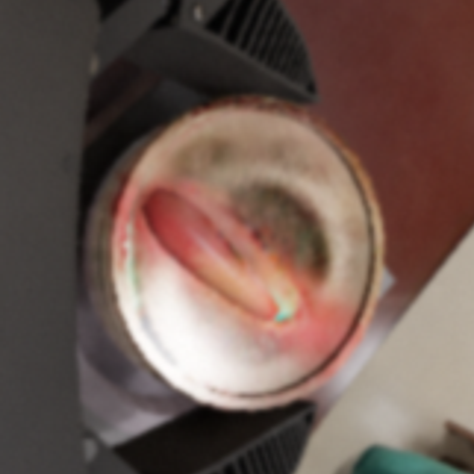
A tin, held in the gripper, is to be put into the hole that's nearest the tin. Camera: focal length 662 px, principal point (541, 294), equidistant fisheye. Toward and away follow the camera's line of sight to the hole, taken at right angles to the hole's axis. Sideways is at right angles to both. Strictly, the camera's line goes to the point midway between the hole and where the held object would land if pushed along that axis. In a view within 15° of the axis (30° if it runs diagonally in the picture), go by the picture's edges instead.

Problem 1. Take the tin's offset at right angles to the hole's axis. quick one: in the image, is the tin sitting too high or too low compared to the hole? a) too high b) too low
a
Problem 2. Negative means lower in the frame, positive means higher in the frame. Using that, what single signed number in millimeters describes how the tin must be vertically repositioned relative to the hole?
-13.2 mm
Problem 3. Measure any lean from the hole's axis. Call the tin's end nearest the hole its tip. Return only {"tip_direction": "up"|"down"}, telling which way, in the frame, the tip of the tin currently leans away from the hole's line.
{"tip_direction": "down"}
